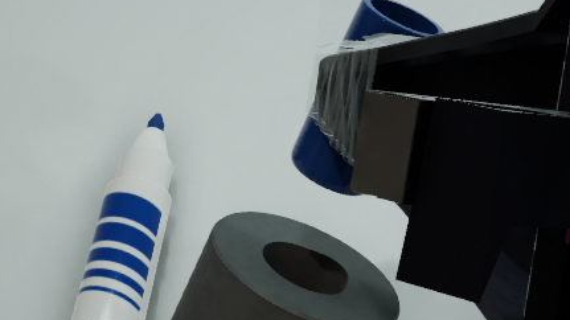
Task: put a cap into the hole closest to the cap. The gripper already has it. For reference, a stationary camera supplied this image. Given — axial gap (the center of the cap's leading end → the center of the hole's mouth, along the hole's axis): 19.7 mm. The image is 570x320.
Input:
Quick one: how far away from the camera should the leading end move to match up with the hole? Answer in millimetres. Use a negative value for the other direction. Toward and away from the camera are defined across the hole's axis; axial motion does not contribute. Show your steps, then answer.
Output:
Leading end at (332, 174), hole at (307, 267)
Gap along the axis ≈ 19.7 mm
Pushed straight in, it lands at (286, 269)
Its miss has a component of 10.9 px toward the camera
Scale that way ≈ 2.34 px/mm
Offset = 10.9 / 2.34 = 4.7 mm
Answer: 4.7
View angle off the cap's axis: 69 deg
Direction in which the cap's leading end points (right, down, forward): [-0.40, 0.84, 0.36]
